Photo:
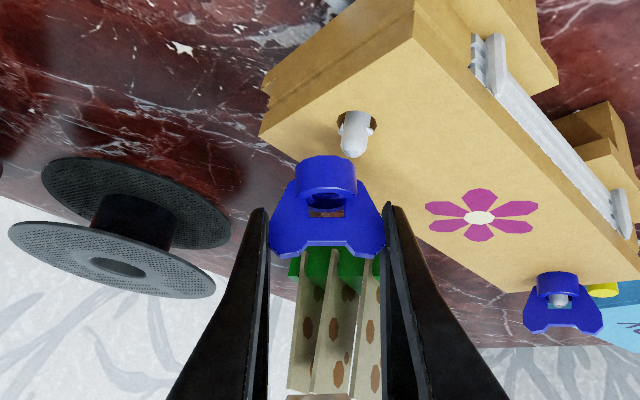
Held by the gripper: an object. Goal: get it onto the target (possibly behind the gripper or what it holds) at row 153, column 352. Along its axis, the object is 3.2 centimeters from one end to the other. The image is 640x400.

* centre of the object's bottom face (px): (325, 169)
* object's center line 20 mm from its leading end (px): (326, 222)
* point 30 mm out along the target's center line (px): (340, 231)
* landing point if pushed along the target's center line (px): (327, 156)
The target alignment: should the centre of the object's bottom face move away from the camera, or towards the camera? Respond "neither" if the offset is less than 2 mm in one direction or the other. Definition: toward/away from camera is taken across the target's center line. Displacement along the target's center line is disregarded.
towards
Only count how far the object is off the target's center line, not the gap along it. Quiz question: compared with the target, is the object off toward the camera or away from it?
Away from it
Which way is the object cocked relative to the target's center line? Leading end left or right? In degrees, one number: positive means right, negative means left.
-10
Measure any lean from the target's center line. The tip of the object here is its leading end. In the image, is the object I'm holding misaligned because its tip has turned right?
No
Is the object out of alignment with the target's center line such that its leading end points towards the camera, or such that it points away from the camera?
towards
